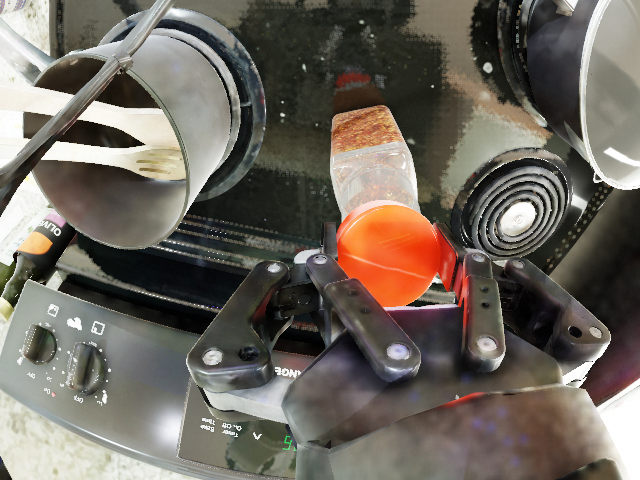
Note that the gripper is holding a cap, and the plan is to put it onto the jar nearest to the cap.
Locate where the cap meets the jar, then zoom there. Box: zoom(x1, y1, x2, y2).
zoom(290, 120, 470, 300)
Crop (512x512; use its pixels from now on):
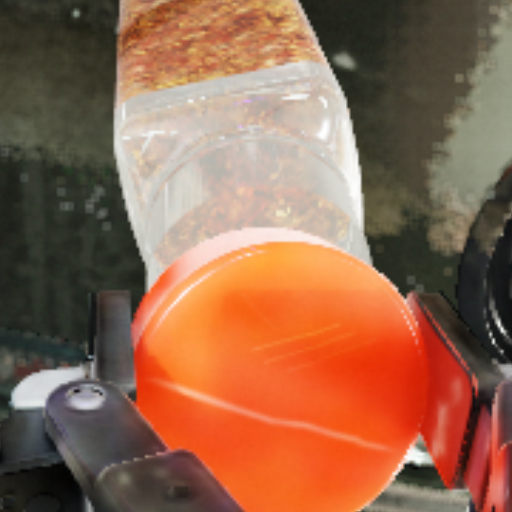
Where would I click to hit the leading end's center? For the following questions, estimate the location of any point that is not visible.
(264, 366)
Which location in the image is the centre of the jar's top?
(260, 284)
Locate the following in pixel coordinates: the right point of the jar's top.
(372, 265)
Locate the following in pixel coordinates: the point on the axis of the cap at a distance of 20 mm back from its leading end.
(283, 397)
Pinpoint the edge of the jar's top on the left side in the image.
(148, 303)
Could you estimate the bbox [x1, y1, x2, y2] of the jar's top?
[147, 186, 372, 367]
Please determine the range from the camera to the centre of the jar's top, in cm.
19.5 cm
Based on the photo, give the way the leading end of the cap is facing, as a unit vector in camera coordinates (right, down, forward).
[0.03, -0.25, 0.97]
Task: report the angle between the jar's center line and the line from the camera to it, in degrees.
38°
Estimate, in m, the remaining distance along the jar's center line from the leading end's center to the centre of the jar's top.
0.0260 m
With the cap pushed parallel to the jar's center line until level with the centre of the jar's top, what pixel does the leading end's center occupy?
(251, 286)
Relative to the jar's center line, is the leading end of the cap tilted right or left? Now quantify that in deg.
left, 7°
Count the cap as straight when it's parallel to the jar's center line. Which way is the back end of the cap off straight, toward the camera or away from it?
Toward the camera, by 26°.
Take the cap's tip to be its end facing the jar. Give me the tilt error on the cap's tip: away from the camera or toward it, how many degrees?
Away from the camera, 26°
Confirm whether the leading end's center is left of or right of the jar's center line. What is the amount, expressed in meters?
left, 0.0020 m
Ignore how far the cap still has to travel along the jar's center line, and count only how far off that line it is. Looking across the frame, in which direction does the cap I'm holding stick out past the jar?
To the left.
